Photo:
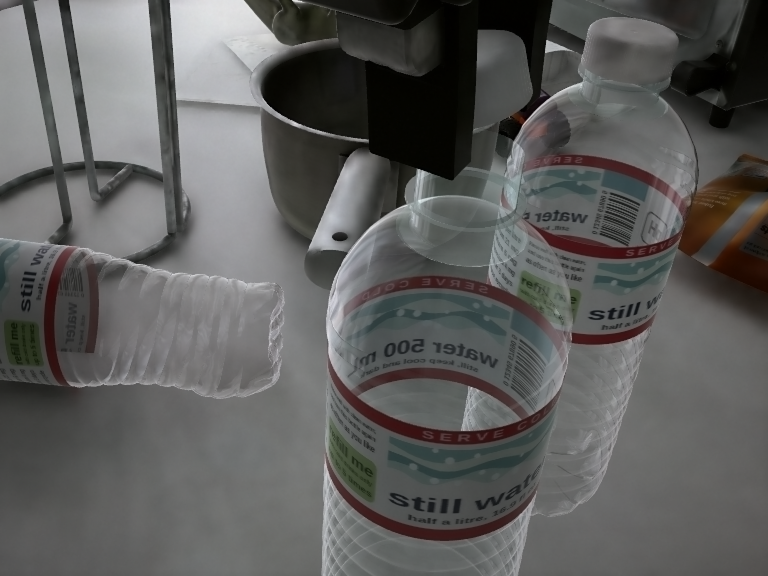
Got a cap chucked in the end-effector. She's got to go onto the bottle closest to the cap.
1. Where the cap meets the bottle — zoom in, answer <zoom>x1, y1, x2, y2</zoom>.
<zoom>270, 20, 540, 290</zoom>
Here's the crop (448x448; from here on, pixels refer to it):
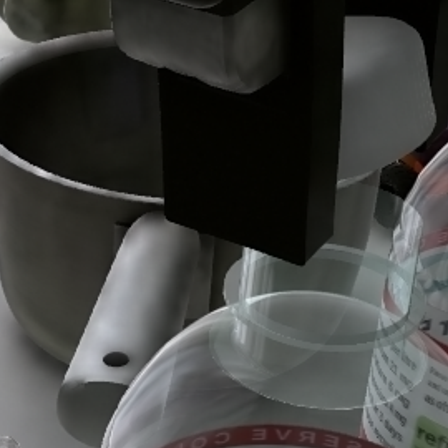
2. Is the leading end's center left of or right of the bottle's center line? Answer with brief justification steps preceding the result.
Leading end at (329, 136), bottle at (325, 289)
Gap along the axis ≈ 22.6 mm
Pushed straight on, it lands at (310, 287)
Its miss has a component of 15.3 px left
Scale that way ≈ 7.19 px/mm
Offset = 15.3 / 7.19 = 2.1 mm
So: Left
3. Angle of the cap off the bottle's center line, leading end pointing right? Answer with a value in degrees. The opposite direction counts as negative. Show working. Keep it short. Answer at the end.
Leading end at (329, 136)
10 mm back along its center line: (315, 63)
If it were straight, that would be at (338, 62)
The difference has a component of 22.7 px left
At about 7.95 px/mm, that's 22.7 / 7.95 = 2.9 mm
Its top leans asin(2.9 / 10) = 17° that way, so its leading end points right
So: 17
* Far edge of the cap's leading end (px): (334, 94)
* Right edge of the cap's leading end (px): (436, 119)
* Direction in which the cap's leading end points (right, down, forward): [0.23, 0.80, 0.56]
